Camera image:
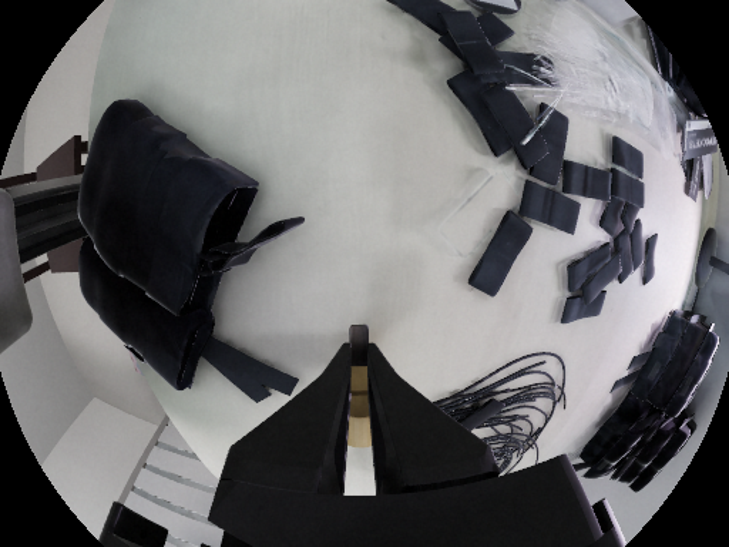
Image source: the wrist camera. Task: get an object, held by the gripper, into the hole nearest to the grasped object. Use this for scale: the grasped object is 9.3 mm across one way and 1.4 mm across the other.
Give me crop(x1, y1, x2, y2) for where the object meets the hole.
crop(290, 320, 440, 470)
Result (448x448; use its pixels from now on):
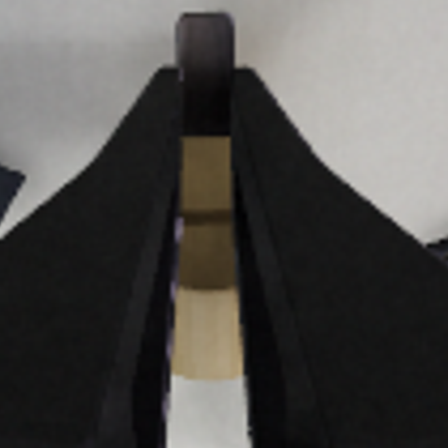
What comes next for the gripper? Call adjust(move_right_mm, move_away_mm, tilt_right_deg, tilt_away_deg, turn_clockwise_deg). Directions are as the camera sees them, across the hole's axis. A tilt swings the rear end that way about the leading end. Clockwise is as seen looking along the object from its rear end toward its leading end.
adjust(0.1, 3.0, 0, -12, -3)
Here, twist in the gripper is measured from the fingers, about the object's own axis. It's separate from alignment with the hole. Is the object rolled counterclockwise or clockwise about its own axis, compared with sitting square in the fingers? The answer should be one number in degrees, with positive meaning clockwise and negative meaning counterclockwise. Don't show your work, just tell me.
2
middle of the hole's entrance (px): (208, 217)
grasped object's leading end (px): (206, 135)
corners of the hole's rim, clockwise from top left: (176, 211), (241, 209), (242, 223), (176, 224)
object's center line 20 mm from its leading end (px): (203, 14)
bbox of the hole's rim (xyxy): [176, 209, 242, 224]
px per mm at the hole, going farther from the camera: 4.1
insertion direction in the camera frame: [0.01, 0.94, 0.35]
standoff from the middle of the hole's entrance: 22.0 mm
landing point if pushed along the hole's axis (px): (208, 229)
